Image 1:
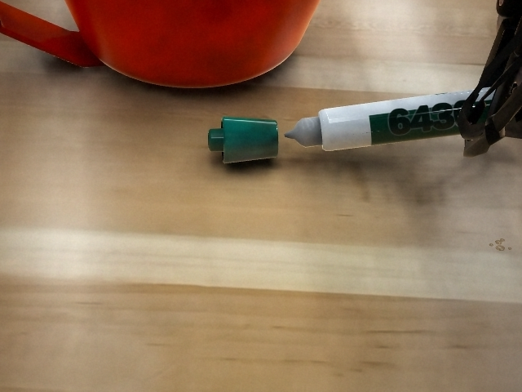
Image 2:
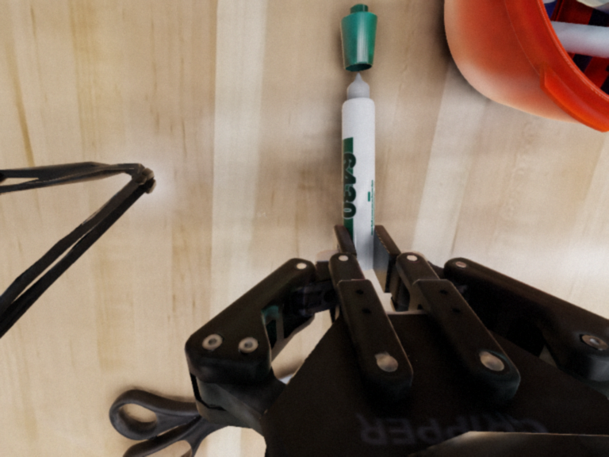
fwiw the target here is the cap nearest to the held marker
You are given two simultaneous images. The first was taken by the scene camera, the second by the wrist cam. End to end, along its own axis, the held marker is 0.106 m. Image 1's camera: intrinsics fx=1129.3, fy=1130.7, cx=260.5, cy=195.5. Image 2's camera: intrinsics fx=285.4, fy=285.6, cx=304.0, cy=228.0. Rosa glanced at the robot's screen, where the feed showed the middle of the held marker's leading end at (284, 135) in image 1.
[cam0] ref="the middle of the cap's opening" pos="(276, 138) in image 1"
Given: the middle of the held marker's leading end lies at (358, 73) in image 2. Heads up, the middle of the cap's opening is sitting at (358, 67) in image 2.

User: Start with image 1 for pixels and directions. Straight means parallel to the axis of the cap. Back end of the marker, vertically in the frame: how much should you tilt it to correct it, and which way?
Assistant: 6°, down

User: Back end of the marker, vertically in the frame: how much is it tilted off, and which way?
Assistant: 6°, up

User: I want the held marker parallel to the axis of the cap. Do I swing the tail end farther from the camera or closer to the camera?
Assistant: farther
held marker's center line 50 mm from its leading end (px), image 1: (405, 119)
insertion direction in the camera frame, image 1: [-0.99, 0.03, -0.09]
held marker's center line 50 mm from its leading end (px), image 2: (358, 168)
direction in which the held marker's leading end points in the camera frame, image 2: [-0.02, -0.99, -0.11]
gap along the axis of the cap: 3.2 mm
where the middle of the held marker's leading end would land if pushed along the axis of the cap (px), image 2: (358, 66)
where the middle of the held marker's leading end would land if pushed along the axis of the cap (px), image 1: (276, 135)
